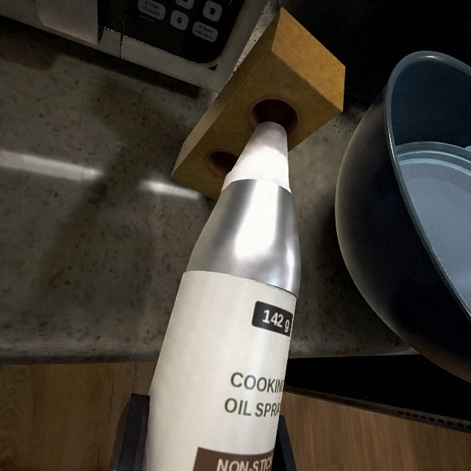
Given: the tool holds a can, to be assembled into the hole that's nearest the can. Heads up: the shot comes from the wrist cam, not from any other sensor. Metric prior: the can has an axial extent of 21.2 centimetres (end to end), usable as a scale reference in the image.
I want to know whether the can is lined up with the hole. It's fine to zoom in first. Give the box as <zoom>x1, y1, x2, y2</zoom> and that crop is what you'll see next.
<zoom>120, 80, 350, 310</zoom>
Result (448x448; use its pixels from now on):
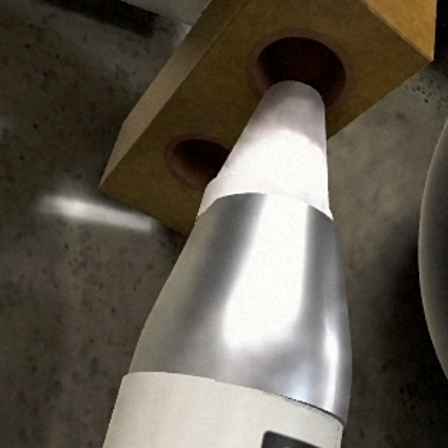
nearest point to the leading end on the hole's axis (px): (296, 92)
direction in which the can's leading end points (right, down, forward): [0.22, -0.92, 0.34]
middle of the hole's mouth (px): (299, 77)
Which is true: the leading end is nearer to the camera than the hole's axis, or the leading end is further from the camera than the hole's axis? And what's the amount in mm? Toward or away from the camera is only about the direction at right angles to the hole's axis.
further, 1.9 mm
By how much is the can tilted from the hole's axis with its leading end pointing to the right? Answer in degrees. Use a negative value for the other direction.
1
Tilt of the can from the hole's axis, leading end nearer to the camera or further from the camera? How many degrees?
nearer, 7 degrees
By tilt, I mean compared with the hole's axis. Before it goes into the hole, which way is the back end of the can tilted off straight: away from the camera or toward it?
The back end is tilted 7° away from the camera.
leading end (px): (295, 97)
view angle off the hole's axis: 41 degrees
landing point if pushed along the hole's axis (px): (298, 82)
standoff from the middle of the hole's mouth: 6.3 mm
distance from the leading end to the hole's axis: 1.9 mm
